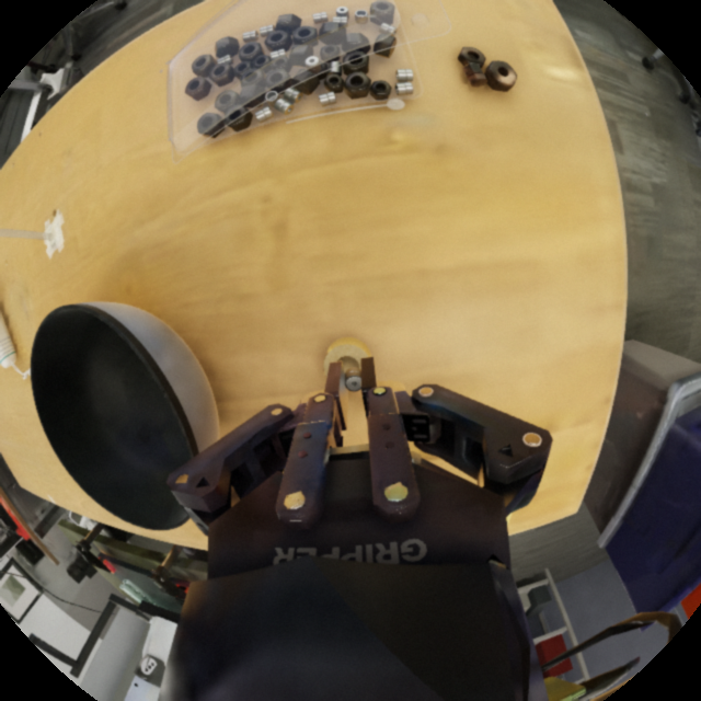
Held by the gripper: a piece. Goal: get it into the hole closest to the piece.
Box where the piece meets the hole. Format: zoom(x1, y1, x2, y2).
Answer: zoom(310, 330, 420, 440)
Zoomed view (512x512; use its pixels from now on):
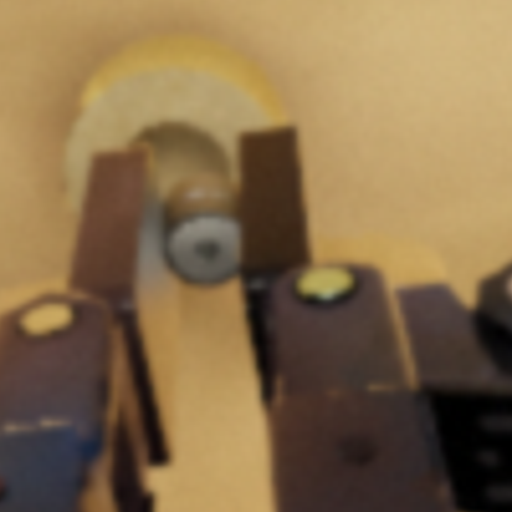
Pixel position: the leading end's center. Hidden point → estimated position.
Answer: (206, 210)
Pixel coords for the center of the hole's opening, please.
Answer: (174, 173)
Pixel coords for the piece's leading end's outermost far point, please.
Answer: (200, 247)
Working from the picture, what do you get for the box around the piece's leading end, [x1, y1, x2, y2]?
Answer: [163, 171, 249, 247]
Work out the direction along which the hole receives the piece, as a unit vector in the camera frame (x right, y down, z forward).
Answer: [0.05, -0.32, 0.95]
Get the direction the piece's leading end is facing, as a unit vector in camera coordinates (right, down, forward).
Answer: [0.00, -0.38, 0.92]
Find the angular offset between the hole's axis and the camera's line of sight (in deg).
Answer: 22
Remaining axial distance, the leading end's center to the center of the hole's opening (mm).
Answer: 22.8 mm
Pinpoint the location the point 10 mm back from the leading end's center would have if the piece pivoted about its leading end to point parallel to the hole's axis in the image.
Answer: (202, 244)
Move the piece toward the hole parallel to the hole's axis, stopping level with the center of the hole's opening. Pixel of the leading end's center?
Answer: (213, 144)
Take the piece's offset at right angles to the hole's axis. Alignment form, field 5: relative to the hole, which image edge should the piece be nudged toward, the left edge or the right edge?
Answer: Left edge
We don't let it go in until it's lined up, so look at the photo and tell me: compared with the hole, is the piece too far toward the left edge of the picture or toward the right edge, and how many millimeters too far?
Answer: Toward the right edge, 4.7 mm
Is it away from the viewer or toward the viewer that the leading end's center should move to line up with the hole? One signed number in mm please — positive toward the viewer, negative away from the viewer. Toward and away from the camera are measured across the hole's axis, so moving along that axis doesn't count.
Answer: -5.1
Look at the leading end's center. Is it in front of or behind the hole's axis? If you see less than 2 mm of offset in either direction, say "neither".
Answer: in front
